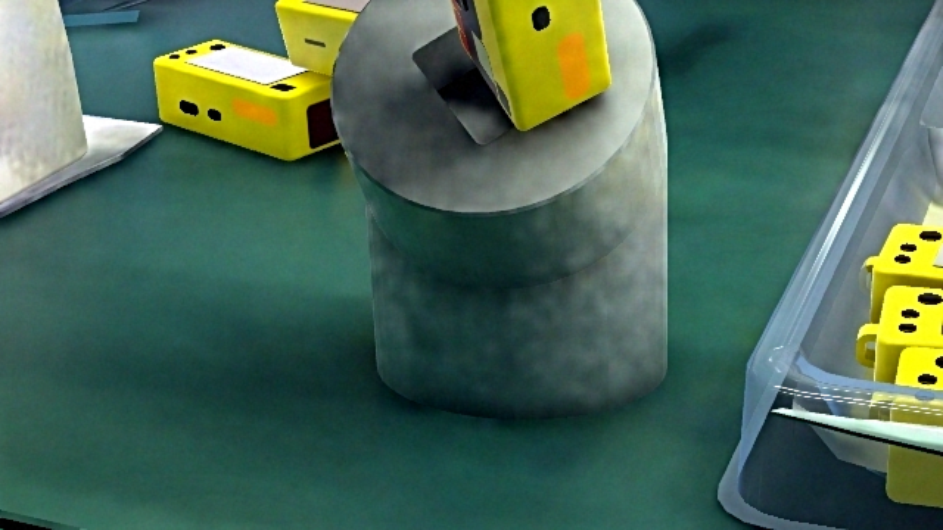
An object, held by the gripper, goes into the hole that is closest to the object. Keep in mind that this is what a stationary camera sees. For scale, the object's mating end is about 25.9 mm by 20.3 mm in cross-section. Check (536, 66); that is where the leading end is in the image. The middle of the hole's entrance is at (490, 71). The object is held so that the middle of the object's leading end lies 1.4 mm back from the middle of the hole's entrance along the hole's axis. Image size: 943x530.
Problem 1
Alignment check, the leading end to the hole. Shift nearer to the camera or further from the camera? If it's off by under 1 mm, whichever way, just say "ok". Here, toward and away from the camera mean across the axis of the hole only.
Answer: further

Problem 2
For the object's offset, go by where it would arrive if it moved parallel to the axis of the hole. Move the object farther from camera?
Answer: Yes

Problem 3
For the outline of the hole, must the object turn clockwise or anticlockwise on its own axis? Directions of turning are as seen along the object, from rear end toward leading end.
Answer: anticlockwise

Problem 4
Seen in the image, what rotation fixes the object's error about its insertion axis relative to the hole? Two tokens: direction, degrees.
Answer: anticlockwise 5

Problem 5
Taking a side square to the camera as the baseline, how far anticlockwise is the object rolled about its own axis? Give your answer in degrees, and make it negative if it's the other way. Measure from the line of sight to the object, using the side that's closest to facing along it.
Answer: 19

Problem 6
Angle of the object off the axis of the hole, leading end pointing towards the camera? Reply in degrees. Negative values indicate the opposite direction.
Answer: 0

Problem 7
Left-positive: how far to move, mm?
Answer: 8.7 mm

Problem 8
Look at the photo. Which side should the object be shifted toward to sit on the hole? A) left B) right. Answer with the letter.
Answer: A

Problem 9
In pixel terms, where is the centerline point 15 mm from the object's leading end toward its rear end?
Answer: (526, 19)

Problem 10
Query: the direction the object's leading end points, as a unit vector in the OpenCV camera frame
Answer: [0.15, 0.48, 0.87]

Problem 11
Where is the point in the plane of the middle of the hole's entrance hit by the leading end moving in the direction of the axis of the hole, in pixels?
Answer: (537, 70)

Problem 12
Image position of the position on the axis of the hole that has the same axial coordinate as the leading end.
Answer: (489, 67)

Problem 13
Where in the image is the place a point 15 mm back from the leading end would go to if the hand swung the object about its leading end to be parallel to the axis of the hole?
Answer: (525, 20)

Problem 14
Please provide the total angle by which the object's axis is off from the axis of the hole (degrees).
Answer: 1°
